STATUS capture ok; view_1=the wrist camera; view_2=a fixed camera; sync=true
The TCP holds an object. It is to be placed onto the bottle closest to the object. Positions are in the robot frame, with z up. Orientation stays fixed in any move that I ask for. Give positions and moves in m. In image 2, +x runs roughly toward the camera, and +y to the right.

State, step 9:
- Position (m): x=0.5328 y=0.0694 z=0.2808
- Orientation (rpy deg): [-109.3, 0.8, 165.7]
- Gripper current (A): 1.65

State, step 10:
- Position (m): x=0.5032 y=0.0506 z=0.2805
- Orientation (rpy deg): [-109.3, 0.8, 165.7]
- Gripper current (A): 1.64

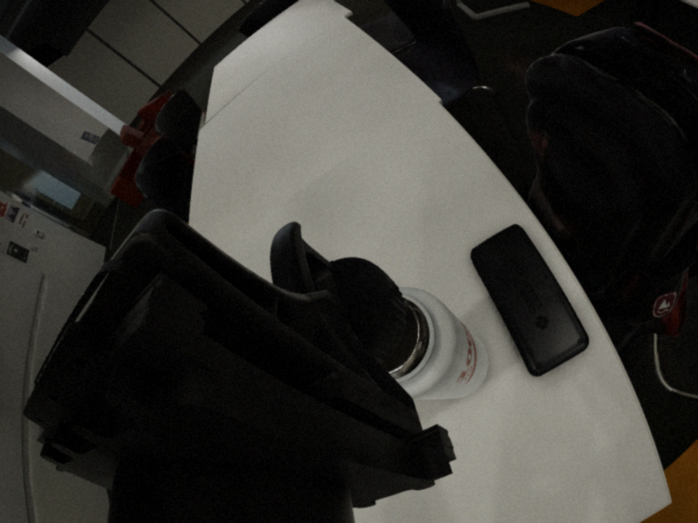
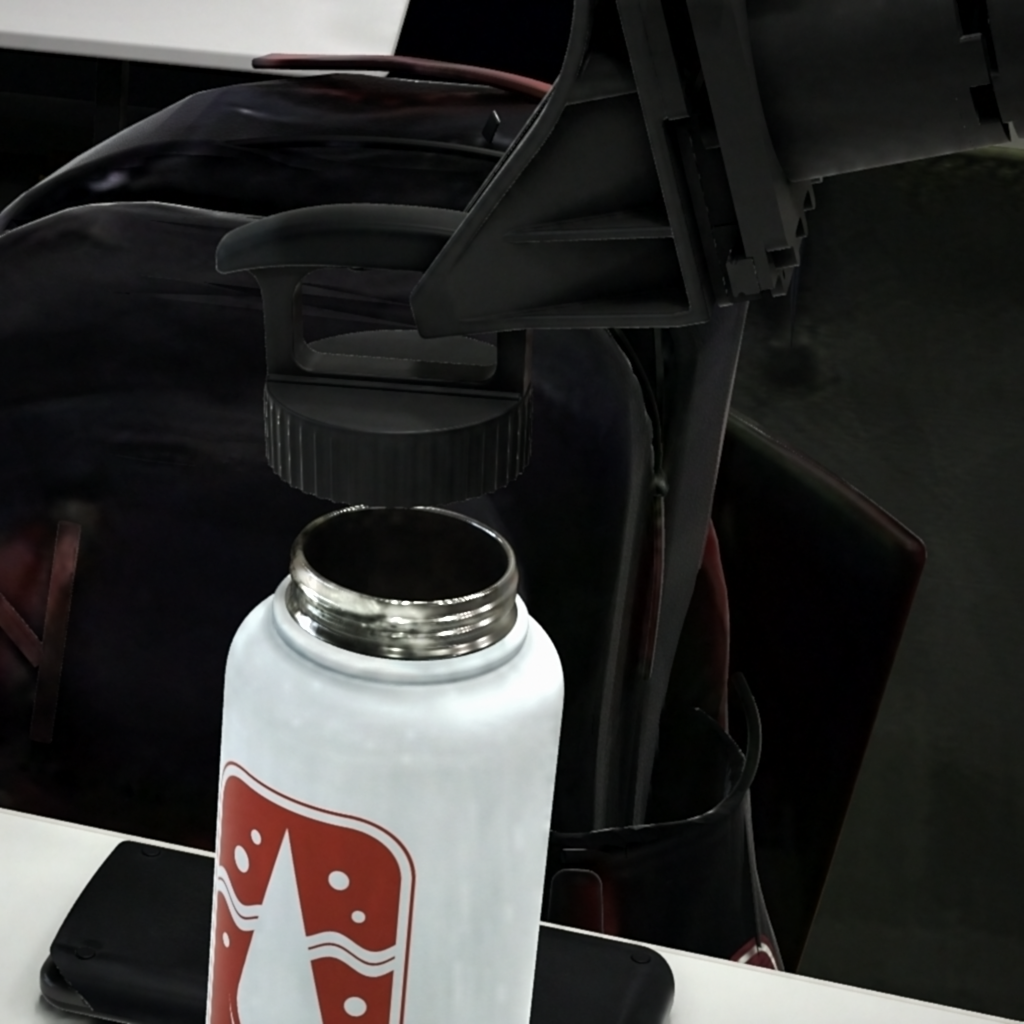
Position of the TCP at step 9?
x=0.5328 y=0.0694 z=0.2808
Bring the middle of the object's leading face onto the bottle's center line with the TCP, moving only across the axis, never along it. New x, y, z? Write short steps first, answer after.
Now at x=0.5032 y=0.0506 z=0.2805
Move by x=-0.0007 y=0.0040 z=0.0000
x: 0.5032 - 0.0007 = 0.5025
y: 0.0506 + 0.0040 = 0.0546
z: 0.2805 + 0.0000 = 0.2805
Answer: x=0.5025 y=0.0546 z=0.2805
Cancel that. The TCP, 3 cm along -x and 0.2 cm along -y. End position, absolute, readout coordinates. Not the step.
x=0.4732 y=0.0486 z=0.2805
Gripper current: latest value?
1.64 A
